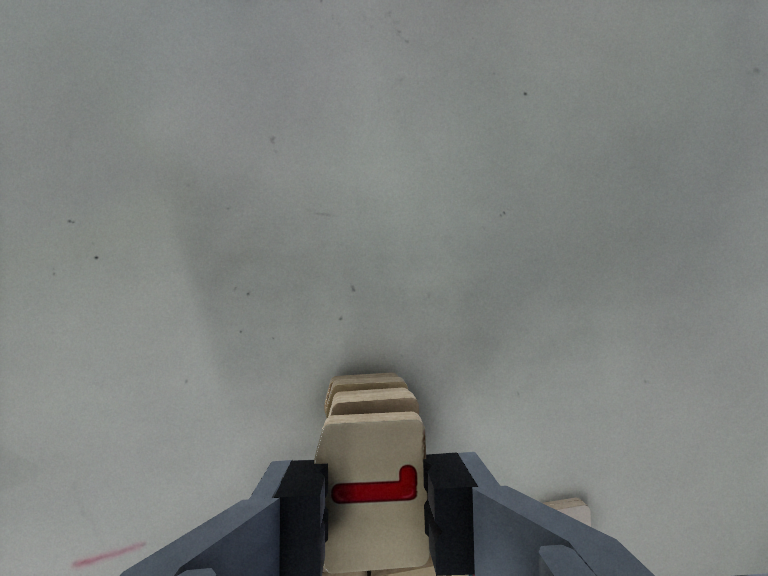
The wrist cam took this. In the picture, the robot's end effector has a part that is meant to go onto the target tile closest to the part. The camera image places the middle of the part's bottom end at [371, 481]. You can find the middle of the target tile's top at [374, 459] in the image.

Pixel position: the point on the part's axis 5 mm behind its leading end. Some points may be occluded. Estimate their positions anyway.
[371, 492]
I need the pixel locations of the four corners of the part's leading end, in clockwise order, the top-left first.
[317, 415], [420, 410], [425, 546], [319, 554]
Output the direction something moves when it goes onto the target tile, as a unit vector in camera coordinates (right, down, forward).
[-0.13, -0.01, 0.99]
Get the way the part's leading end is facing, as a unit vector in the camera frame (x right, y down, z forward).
[-0.06, 0.06, 1.00]
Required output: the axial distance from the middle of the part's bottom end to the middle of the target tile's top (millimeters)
9 mm
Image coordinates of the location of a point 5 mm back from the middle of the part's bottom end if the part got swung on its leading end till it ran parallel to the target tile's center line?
[373, 494]
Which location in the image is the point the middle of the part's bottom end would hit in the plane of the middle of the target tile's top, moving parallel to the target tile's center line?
[368, 461]
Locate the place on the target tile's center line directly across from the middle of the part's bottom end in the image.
[377, 478]
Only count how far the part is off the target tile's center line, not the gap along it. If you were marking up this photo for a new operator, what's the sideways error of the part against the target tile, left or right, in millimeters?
Left, 2 mm
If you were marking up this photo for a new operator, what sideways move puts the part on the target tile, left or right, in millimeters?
Right, 2 mm
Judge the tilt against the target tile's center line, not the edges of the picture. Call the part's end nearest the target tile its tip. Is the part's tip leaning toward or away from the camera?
It's leaning away from the camera.
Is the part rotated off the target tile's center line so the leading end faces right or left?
right
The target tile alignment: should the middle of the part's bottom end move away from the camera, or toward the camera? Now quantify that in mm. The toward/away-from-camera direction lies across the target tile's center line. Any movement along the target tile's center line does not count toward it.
0 mm
